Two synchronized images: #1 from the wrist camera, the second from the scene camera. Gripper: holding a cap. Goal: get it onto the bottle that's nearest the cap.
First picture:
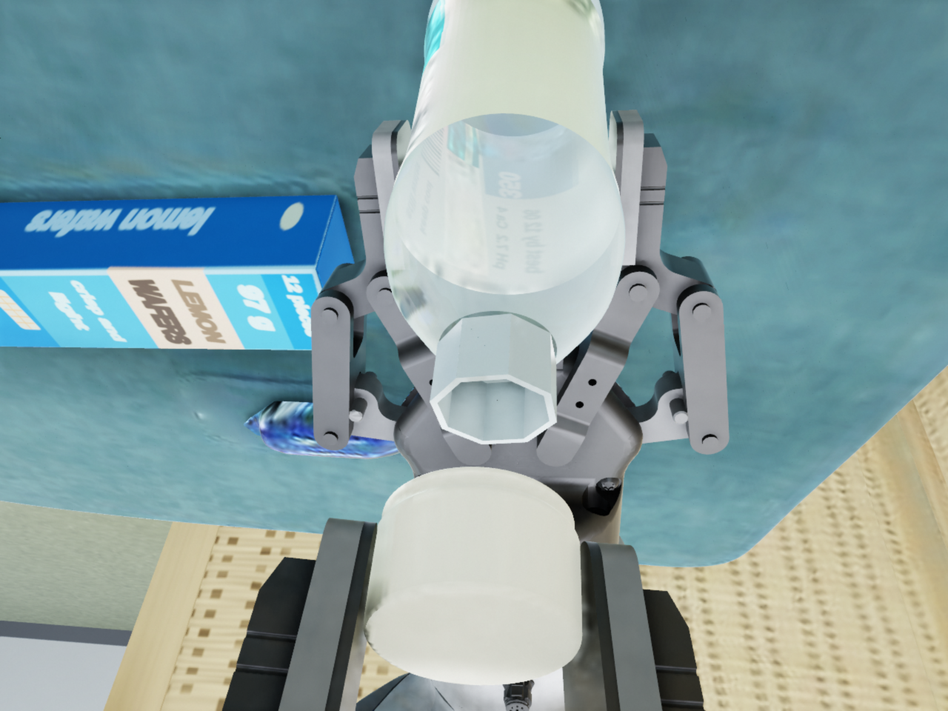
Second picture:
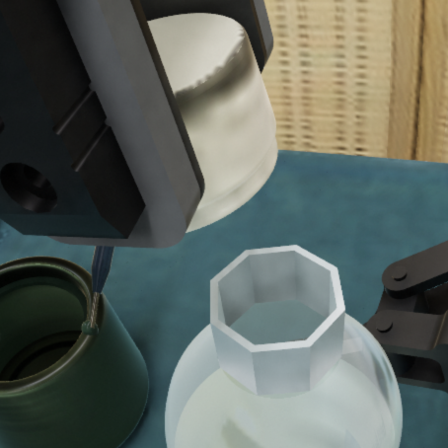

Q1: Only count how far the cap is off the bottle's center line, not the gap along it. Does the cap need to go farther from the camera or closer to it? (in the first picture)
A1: Farther from the camera, by 12.5 mm.

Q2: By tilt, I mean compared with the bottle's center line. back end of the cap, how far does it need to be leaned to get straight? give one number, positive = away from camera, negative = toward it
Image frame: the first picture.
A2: +8°

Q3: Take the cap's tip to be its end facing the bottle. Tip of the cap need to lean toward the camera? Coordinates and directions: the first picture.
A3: Yes

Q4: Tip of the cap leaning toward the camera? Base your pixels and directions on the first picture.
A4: No

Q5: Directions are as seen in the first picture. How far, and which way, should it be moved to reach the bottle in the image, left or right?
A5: 1.7 mm right

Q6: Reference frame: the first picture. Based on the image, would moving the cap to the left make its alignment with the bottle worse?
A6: Yes

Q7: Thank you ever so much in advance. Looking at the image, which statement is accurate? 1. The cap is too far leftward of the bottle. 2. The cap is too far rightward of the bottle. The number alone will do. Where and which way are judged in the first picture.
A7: 1
